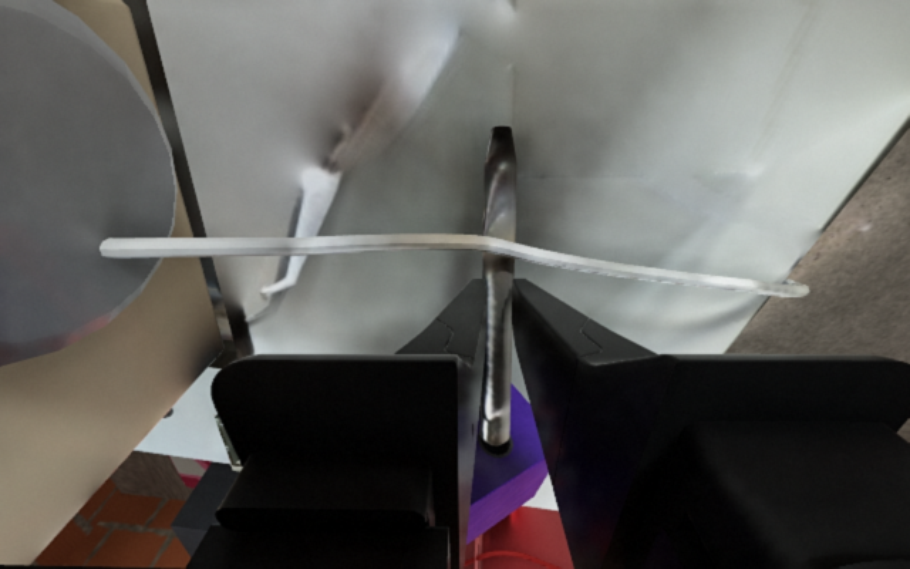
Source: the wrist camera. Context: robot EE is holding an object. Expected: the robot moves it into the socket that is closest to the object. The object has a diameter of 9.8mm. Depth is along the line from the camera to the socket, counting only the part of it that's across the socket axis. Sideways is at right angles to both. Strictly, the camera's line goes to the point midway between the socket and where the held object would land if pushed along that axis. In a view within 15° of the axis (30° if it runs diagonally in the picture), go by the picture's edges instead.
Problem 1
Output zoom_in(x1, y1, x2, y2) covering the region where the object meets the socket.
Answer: zoom_in(400, 330, 620, 550)
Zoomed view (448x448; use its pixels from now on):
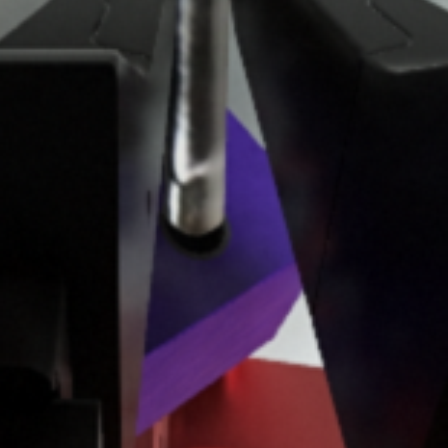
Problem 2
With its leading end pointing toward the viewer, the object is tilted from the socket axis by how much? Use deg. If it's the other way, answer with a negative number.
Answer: 18.9
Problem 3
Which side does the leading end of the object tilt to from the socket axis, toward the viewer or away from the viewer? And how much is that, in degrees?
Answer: 18.9° toward
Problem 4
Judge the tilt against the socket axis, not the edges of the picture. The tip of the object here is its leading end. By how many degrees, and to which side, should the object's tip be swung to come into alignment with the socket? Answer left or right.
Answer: 18.7 degrees, left
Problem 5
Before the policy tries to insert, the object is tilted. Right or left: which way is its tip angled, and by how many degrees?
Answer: Right, 18.7 degrees
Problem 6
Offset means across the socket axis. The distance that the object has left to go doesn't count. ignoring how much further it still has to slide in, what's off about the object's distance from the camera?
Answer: it's too close
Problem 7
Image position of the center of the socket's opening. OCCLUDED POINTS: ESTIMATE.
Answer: (195, 224)
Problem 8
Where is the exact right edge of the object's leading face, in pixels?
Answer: (219, 229)
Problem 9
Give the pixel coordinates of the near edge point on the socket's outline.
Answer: (184, 249)
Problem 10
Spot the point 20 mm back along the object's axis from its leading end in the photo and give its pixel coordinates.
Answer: (195, 113)
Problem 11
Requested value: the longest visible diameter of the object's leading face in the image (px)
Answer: 53
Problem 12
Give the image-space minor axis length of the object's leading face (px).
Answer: 31
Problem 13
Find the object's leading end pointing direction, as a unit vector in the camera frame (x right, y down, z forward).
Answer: [0.00, 0.99, 0.16]
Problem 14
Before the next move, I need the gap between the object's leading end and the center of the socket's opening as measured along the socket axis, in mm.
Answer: 6.9
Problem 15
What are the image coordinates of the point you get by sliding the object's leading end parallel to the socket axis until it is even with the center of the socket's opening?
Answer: (184, 246)
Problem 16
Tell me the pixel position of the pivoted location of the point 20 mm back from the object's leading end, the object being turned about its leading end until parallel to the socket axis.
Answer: (224, 149)
